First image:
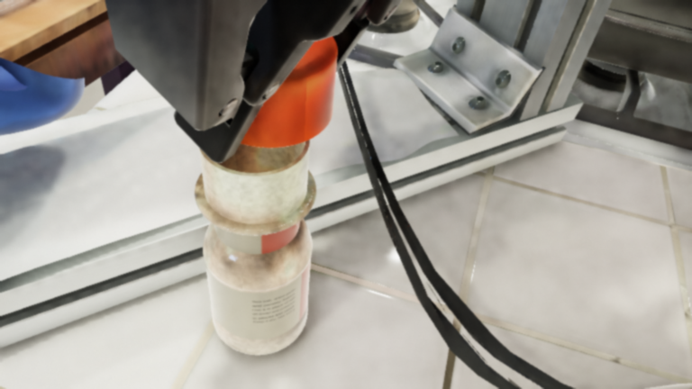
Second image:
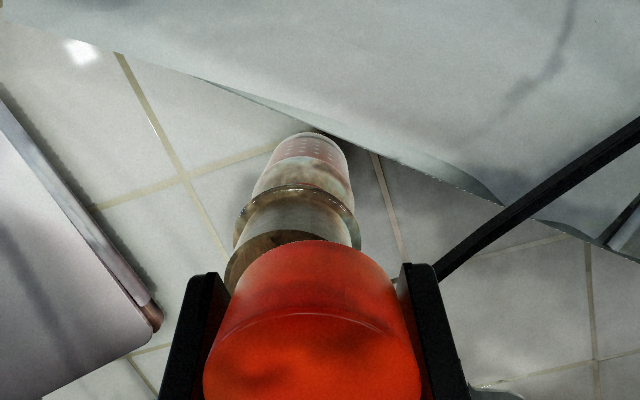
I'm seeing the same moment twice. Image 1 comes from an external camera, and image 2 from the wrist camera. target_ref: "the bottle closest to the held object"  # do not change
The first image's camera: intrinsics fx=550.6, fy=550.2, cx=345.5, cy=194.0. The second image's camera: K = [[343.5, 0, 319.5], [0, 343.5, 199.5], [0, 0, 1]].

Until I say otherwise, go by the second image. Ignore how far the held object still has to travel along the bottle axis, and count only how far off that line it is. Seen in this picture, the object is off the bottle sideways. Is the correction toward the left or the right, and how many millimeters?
Toward the left, 7.4 mm

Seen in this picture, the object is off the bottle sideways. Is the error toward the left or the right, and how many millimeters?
Toward the right, 7.4 mm
